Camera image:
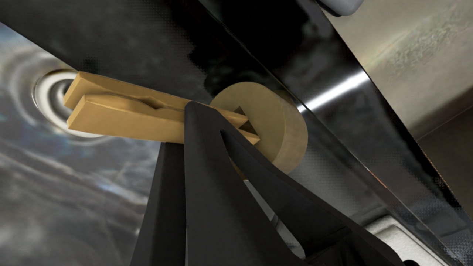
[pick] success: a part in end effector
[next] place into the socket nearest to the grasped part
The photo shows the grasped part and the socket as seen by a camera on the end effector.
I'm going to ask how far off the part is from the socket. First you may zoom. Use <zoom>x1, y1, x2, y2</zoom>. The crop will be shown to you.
<zoom>190, 90, 290, 190</zoom>
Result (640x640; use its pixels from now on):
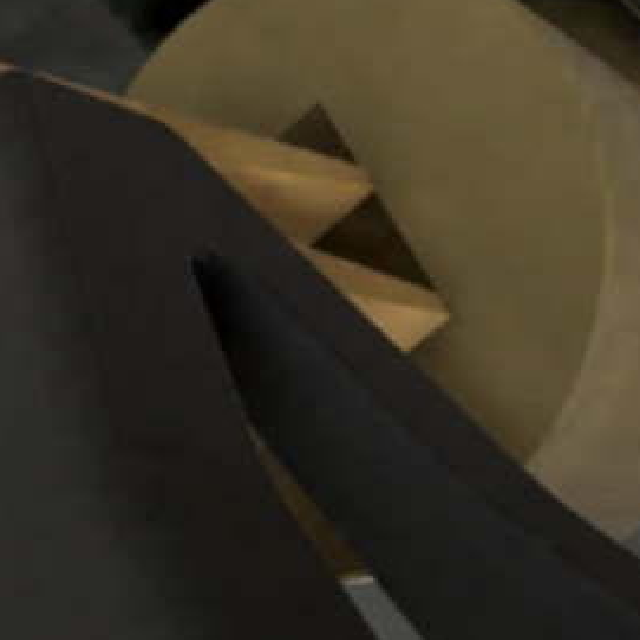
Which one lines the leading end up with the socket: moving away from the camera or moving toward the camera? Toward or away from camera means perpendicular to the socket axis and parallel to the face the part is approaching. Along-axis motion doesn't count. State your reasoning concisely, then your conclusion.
Leading end at [359, 278], socket at [306, 256]
Gap along the axis ≈ 1.3 mm
Pushed straight in, it lands at [366, 280]
Its miss has a component of 64.7 px toward the camera
Scale that way ≈ 10.23 px/mm
Offset = 64.7 / 10.23 = 6.3 mm
So: Away
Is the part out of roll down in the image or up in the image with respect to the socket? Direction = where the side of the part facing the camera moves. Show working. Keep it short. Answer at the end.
Across its leading end, its midline runs from [313, 315] to [405, 240]
Matched to the socket, that would run from [314, 317] to [405, 238]
So it's rolled about 2° down in the image
So: Down
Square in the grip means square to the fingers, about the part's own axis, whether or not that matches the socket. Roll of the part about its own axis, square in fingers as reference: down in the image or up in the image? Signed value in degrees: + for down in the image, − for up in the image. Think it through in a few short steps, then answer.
Across its leading end, its midline runs from [313, 315] to [405, 240]
Square in the fingers, that would run from [314, 317] to [405, 238]
So it's rolled about 1° down in the image
So: 1
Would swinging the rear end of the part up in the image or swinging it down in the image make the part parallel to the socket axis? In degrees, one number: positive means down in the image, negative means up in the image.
-2
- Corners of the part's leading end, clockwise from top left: [274, 243], [363, 166], [450, 317], [354, 392]
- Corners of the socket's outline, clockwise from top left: [186, 220], [319, 100], [441, 297], [293, 416]
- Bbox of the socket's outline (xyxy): [186, 100, 441, 416]
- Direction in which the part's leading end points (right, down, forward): [0.57, 0.11, 0.81]
